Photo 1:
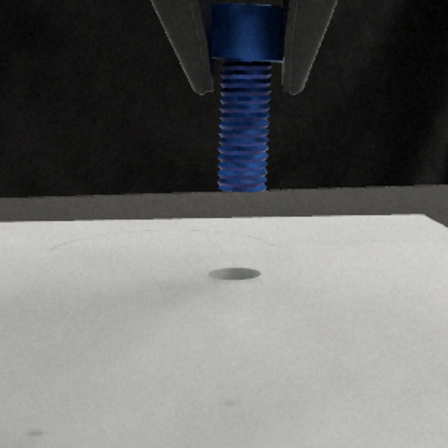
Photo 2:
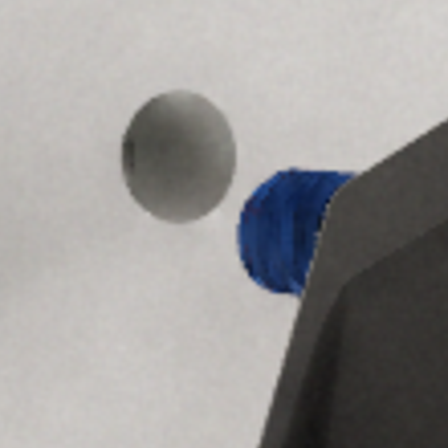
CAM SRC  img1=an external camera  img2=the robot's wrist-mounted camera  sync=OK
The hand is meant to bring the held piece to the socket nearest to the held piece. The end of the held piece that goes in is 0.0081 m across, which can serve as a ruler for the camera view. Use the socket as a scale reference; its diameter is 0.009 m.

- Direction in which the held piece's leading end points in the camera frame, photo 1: [-0.05, 0.97, 0.25]
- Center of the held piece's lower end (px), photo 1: (241, 188)

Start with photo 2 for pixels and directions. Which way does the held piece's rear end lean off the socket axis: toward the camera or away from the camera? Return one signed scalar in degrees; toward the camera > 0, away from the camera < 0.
-2
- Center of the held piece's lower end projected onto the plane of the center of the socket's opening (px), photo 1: (242, 279)
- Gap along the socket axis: 15.2 mm
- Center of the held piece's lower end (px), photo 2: (287, 231)

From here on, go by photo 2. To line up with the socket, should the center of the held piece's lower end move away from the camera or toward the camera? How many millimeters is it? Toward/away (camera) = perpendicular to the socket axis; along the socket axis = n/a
Away, 1.0 mm

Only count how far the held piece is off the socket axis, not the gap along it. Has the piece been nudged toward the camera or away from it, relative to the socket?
Toward it

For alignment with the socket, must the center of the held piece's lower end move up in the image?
Yes

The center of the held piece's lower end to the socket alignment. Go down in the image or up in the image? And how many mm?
Up, 4.7 mm
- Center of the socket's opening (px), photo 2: (180, 156)
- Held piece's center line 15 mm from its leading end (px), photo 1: (245, 93)
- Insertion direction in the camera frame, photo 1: [-0.01, 0.97, 0.24]
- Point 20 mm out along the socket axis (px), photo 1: (233, 156)
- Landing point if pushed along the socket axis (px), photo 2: (166, 224)
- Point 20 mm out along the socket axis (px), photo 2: (344, 158)
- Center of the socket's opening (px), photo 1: (234, 273)
